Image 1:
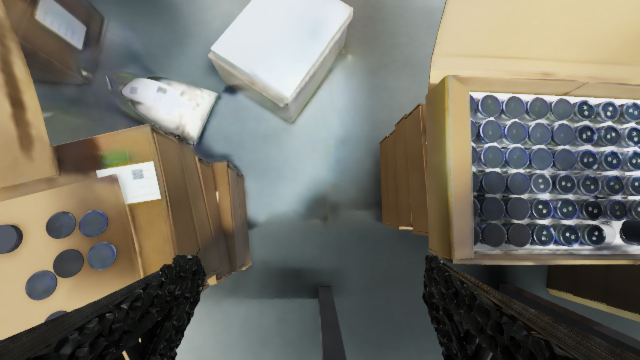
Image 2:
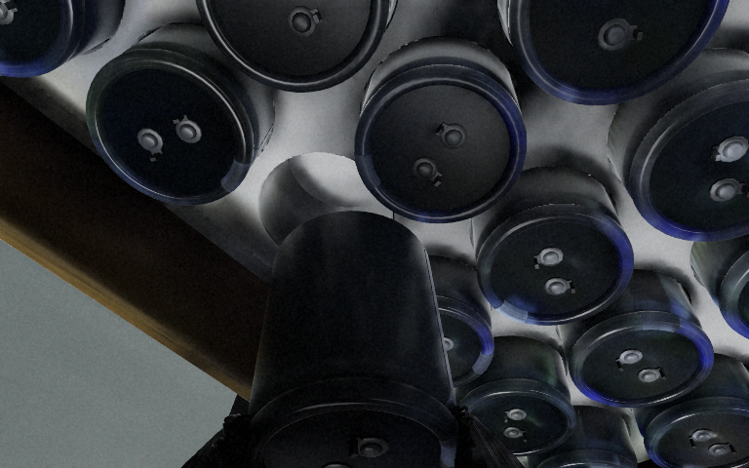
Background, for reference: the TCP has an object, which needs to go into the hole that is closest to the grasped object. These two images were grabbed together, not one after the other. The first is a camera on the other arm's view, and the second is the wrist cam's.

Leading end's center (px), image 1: [629, 231]
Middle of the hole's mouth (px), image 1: [605, 234]
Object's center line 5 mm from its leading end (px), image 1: [634, 231]
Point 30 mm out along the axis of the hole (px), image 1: [629, 237]
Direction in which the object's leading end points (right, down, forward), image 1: [-0.15, 0.16, 0.98]
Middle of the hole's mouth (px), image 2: [325, 214]
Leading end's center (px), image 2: [352, 271]
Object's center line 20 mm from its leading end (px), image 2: [352, 332]
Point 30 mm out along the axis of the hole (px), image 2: [303, 282]
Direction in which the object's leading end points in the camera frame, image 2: [-0.04, -0.61, 0.79]
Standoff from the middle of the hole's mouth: 26.3 mm
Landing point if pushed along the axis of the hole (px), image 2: [364, 212]
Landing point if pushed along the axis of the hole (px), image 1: [608, 228]
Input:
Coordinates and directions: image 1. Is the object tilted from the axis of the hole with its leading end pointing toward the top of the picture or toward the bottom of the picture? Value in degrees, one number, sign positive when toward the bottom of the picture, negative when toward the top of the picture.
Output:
5.6
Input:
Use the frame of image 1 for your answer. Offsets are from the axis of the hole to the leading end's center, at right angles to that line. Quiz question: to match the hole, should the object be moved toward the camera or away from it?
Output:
Toward it
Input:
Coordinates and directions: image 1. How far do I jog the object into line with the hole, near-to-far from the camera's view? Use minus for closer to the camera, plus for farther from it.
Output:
-6.0 mm
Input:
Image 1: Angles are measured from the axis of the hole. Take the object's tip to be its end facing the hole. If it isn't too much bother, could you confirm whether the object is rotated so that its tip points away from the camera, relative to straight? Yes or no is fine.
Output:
No
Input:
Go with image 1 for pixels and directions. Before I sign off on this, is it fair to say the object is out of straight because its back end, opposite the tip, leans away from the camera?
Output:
Yes
